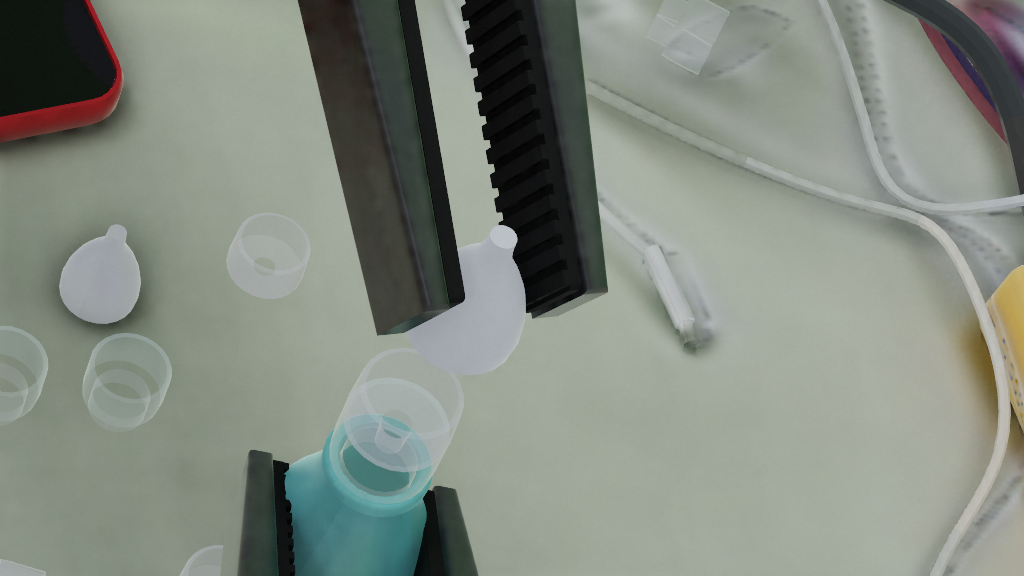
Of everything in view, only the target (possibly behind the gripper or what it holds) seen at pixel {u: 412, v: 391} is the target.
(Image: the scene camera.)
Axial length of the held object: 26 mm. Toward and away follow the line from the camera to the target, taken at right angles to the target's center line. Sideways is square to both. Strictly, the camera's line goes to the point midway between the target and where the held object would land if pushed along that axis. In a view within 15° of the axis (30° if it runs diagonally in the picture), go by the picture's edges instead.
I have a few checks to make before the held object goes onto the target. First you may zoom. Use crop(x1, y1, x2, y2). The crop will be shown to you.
crop(240, 120, 620, 500)
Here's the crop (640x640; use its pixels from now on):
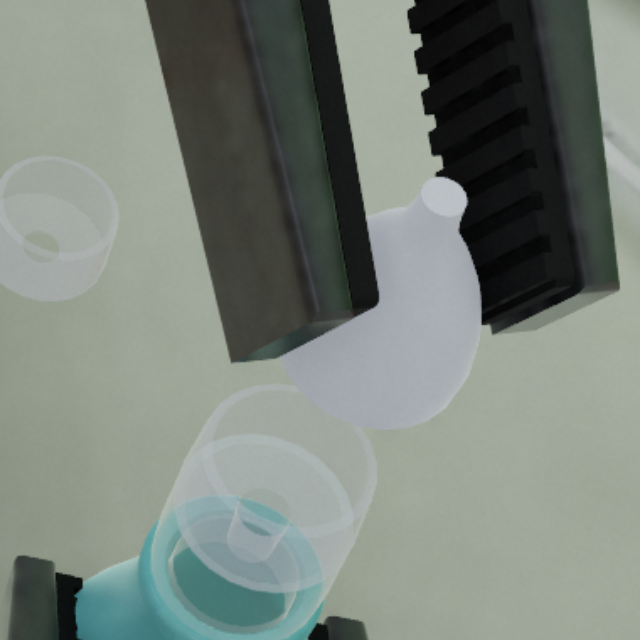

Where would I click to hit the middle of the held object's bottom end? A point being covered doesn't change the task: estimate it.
(369, 347)

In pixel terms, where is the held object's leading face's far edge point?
(404, 278)

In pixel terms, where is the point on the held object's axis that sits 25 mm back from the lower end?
(440, 203)

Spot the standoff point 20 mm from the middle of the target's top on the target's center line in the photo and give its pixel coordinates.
(343, 354)

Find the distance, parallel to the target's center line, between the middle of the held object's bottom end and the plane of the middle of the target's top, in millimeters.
32.8 mm

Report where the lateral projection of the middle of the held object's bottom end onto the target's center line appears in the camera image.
(378, 285)

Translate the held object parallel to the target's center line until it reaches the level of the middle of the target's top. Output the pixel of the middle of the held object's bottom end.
(281, 519)

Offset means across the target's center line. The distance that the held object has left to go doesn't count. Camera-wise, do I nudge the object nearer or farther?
farther

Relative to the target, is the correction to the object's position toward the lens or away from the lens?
Away from the lens

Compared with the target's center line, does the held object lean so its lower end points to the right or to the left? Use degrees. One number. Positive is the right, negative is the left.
1

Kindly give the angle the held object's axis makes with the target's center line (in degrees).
1 deg
